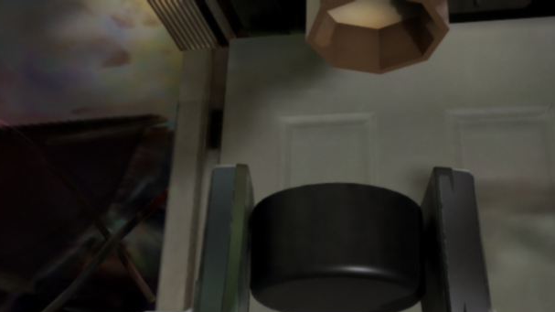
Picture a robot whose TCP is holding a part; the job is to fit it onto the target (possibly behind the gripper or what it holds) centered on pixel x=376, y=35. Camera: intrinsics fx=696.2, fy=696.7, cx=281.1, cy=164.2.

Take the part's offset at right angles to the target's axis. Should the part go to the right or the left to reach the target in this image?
The right
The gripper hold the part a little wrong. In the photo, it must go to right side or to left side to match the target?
Right side
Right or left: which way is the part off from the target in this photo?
It's off to the left.
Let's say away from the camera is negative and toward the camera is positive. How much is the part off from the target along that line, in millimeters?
-15.6 mm
